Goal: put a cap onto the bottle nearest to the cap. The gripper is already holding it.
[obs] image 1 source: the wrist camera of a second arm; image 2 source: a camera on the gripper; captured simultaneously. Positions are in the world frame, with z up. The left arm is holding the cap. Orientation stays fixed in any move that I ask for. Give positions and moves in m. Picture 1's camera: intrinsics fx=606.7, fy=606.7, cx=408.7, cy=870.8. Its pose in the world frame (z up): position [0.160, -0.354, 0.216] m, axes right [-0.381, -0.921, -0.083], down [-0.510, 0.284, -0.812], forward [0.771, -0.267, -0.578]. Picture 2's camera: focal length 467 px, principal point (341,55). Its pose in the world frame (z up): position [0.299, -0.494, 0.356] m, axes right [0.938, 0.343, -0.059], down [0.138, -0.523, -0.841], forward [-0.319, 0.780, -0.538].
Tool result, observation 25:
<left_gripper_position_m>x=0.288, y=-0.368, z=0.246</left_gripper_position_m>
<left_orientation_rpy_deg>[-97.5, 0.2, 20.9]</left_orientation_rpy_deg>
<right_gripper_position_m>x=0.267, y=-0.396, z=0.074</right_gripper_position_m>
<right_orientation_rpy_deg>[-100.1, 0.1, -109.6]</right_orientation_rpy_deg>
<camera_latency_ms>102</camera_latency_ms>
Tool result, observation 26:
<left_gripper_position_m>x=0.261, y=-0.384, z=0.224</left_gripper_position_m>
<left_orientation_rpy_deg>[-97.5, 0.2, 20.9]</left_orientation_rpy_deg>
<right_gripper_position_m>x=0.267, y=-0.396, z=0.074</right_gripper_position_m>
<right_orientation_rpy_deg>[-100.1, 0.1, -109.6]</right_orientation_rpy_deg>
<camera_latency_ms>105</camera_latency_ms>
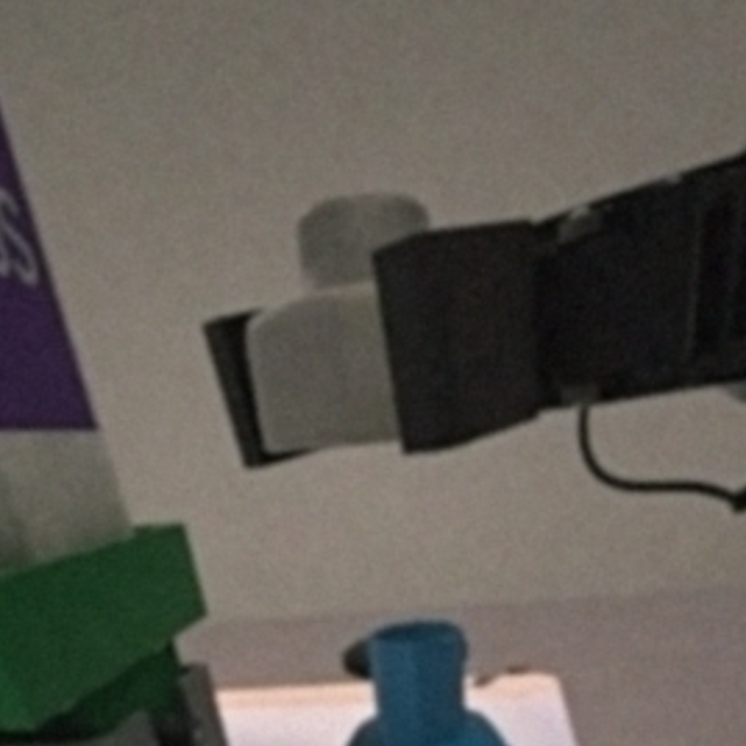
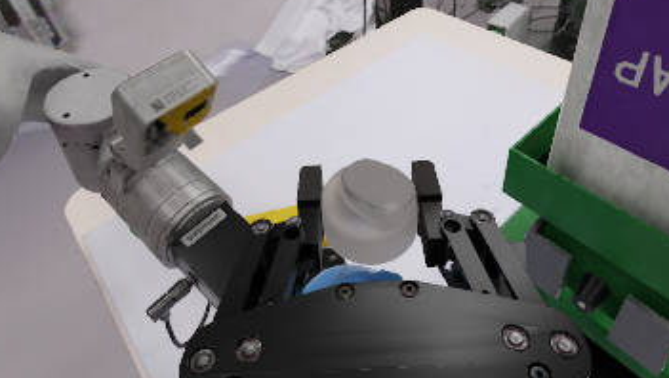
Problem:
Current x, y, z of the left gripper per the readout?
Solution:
x=0.261, y=-0.384, z=0.224
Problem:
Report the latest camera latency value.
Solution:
105 ms
